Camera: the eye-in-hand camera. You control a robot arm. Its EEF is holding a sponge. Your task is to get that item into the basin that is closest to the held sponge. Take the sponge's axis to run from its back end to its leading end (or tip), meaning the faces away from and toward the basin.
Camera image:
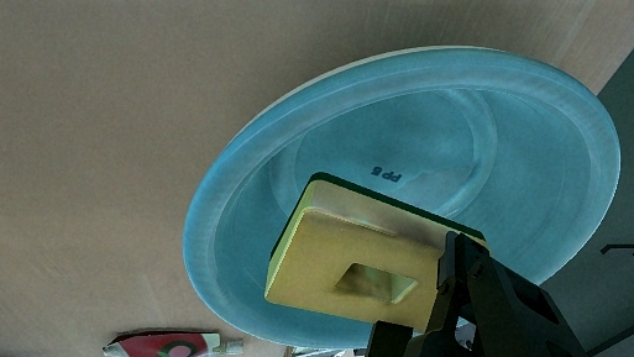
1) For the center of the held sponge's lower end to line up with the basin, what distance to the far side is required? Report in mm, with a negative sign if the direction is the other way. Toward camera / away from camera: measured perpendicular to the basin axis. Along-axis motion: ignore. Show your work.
Leading end at (379, 244), basin at (413, 252)
Gap along the axis ≈ 8.5 mm
Pushed straight in, it lands at (376, 232)
Its miss has a component of 29.3 px to the near side
Scale that way ≈ 0.98 px/mm
Offset = 29.3 / 0.98 = 29.9 mm
Answer: 29.9
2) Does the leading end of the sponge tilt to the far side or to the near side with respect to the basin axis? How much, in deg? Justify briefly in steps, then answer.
Leading end at (379, 244)
20 mm back along its center line: (382, 274)
If it were straight, that would be at (386, 275)
The difference has a component of 2.3 px to the near side
At about 1.04 px/mm, that's 2.3 / 1.04 = 2.2 mm
Its back end leans asin(2.2 / 20) = 6° that way, so its leading end points to the far side
Answer: far side, 6°
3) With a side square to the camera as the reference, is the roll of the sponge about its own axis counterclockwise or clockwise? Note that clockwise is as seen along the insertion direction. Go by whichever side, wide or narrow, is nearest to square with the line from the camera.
clockwise
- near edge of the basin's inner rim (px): (380, 96)
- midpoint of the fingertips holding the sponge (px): (425, 284)
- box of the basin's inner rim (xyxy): [224, 88, 579, 328]
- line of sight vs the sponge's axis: 48°
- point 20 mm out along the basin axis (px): (422, 279)
